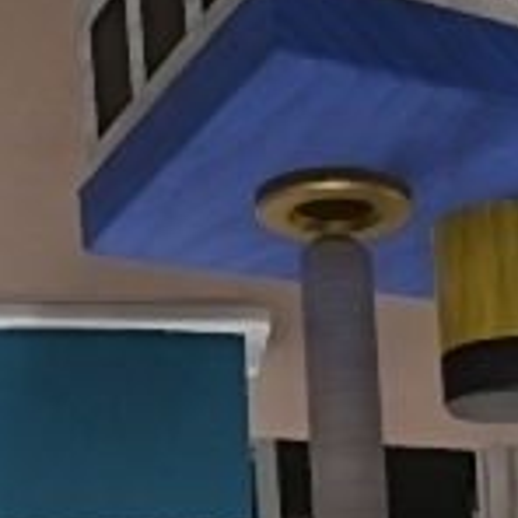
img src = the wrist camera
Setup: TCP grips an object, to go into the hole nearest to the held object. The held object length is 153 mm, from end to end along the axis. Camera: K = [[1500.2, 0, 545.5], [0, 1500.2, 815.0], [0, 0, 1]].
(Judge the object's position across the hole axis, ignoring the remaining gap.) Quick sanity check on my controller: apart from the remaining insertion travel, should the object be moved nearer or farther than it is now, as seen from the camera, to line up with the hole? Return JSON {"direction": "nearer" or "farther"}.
{"direction": "nearer"}
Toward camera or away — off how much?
2.4 mm away from the camera.
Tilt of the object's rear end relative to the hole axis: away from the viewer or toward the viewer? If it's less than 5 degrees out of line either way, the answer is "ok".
Toward
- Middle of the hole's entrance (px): x=334, y=216
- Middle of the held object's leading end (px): x=334, y=241
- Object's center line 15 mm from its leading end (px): x=342, y=373
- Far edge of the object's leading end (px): x=335, y=257
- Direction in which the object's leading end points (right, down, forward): [-0.07, -0.99, 0.08]
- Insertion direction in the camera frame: [-0.07, -1.00, -0.04]
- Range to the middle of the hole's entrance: 17.7 cm
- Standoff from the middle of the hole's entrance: 1.9 mm
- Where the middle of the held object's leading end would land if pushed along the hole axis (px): x=333, y=224
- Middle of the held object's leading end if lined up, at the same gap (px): x=336, y=233
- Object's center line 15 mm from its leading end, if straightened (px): x=344, y=378
